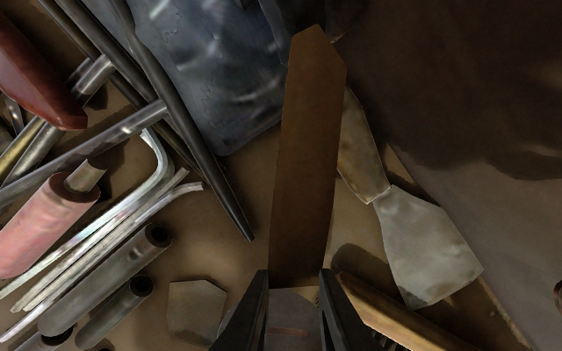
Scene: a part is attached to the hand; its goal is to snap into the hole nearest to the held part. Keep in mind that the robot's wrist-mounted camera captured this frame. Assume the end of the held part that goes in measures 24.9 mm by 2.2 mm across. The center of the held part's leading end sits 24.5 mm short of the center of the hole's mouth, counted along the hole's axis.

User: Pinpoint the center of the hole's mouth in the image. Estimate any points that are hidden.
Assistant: [275, 331]

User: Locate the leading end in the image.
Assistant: [292, 287]

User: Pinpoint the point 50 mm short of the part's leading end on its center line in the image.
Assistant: [302, 199]

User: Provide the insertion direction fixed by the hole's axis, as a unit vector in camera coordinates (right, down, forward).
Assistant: [-0.06, 0.97, 0.22]

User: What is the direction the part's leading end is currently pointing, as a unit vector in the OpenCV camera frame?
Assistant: [-0.04, 0.88, 0.47]

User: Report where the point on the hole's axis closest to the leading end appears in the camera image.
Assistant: [278, 288]

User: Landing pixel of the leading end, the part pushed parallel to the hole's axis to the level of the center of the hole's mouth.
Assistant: [289, 329]

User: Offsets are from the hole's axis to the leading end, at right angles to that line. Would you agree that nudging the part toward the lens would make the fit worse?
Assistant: No

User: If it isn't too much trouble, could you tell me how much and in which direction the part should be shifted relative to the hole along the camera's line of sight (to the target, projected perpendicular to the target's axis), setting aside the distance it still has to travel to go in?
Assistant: 2 mm toward the camera

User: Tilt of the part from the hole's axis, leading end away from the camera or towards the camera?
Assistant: away

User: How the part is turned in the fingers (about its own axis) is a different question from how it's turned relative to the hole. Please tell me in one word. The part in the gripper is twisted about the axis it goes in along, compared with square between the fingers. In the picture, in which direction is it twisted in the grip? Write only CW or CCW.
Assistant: CCW

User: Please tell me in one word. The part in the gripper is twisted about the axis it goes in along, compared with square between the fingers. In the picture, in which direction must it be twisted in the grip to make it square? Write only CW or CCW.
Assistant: CW

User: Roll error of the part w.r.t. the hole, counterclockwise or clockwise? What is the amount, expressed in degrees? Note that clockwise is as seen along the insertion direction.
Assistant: counterclockwise, 6 degrees

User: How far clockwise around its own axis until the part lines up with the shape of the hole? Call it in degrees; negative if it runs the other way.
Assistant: 6
